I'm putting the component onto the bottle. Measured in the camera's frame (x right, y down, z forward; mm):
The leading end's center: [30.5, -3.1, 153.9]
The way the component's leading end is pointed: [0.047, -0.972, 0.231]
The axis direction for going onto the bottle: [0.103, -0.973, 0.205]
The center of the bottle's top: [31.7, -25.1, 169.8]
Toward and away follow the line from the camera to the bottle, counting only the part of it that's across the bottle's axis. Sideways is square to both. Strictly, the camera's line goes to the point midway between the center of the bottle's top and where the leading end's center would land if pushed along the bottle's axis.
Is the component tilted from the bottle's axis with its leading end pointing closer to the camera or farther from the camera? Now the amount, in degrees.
1° farther
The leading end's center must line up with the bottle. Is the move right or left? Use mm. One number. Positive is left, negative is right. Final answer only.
3
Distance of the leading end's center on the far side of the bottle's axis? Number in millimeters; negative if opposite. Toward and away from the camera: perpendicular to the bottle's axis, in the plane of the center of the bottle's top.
-11
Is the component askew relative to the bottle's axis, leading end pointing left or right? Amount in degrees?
3° left
